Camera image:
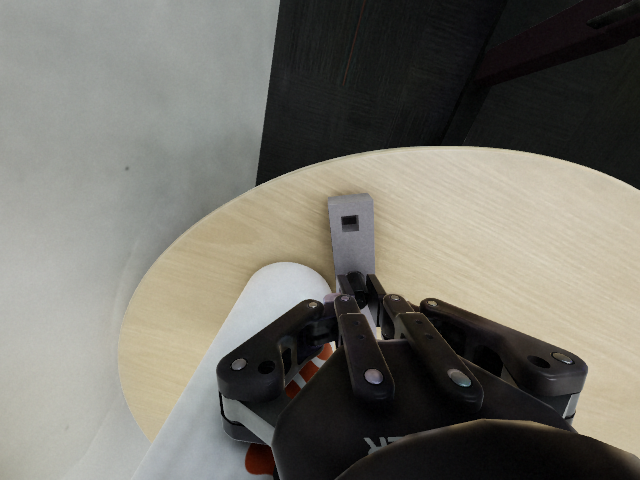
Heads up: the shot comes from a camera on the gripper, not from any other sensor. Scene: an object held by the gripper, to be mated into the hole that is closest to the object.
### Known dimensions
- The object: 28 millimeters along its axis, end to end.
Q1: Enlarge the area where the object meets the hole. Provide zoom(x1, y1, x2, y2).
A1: zoom(280, 220, 380, 320)
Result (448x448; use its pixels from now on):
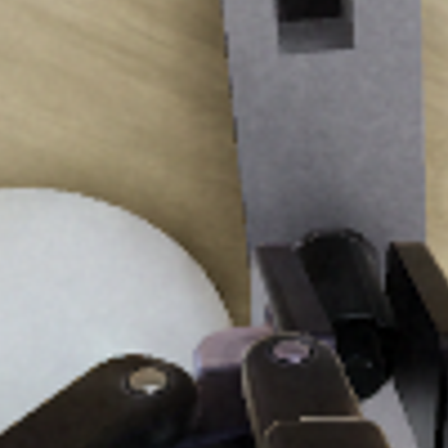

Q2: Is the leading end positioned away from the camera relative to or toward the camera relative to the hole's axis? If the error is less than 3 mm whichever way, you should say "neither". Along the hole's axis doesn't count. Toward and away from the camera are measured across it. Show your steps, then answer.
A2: Leading end at (328, 267), hole at (331, 268)
Gap along the axis ≈ 5.2 mm
Pushed straight in, it lands at (326, 251)
Its miss has a component of 18.1 px toward the camera
Scale that way ≈ 4.51 px/mm
Offset = 18.1 / 4.51 = 4.0 mm
So: Toward

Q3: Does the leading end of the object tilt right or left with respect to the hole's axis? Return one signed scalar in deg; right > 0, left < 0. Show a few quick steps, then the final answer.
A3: Leading end at (328, 267)
20 mm back along its center line: (346, 346)
If it were straight, that would be at (341, 336)
The difference has a component of 3.6 px right
At about 6.15 px/mm, that's 3.6 / 6.15 = 0.6 mm
Its tail end leans asin(0.6 / 20) = 2° that way, so its leading end points left
So: -2

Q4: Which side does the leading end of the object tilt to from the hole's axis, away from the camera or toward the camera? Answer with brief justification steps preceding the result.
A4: If it were straight, the object would be seen about 34° from end-on
It's seen about 41° from end-on
Its tail end leans 41 - 34 = 7° away from the camera, so its leading end points toward the camera
So: Toward

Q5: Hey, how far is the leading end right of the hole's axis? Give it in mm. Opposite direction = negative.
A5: -0.5

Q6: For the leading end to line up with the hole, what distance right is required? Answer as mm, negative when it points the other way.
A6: 0.5
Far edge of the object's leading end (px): (334, 299)
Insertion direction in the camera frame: [0.04, -0.40, 0.92]
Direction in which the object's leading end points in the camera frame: [-0.02, -0.50, 0.87]
